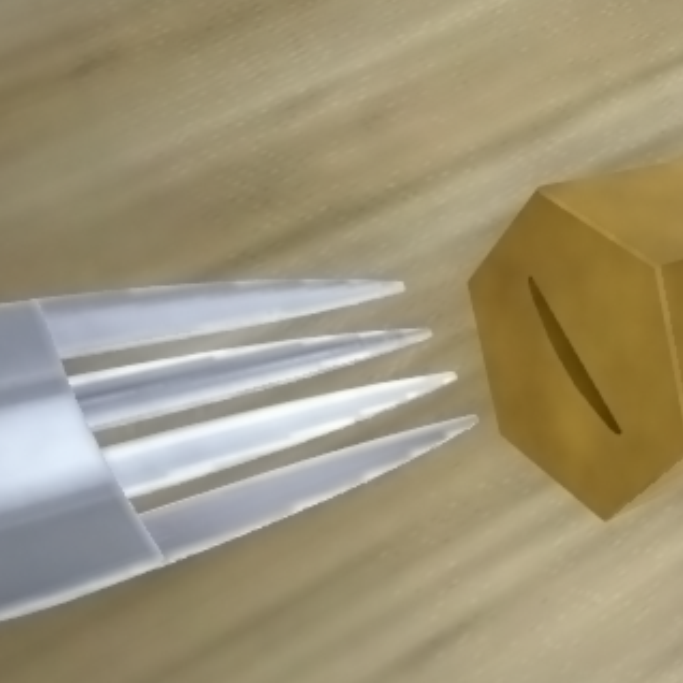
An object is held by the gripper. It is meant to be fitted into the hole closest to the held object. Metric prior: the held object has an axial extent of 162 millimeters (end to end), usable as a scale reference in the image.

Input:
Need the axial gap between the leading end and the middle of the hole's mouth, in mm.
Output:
20 mm
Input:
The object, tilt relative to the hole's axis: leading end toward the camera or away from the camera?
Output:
Away
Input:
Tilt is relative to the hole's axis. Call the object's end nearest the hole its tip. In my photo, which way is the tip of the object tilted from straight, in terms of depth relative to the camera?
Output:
Away from the camera
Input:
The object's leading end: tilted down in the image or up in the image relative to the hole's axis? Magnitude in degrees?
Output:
Down, 2°
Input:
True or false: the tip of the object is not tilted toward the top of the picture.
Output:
True
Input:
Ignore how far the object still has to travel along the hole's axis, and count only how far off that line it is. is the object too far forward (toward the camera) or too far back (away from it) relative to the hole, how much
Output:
too far forward, 6 mm
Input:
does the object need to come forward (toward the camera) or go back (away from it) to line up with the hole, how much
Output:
back, 6 mm
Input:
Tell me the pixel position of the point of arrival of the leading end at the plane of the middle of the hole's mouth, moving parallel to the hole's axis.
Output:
(586, 310)
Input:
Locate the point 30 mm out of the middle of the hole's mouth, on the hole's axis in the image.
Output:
(352, 431)
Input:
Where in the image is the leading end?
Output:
(443, 352)
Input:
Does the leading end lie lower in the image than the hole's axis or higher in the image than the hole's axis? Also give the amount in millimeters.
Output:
Higher, 5 mm
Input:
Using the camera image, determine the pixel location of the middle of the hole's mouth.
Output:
(569, 359)
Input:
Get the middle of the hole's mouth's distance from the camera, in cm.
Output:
14.7 cm
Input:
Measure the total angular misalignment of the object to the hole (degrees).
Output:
4°
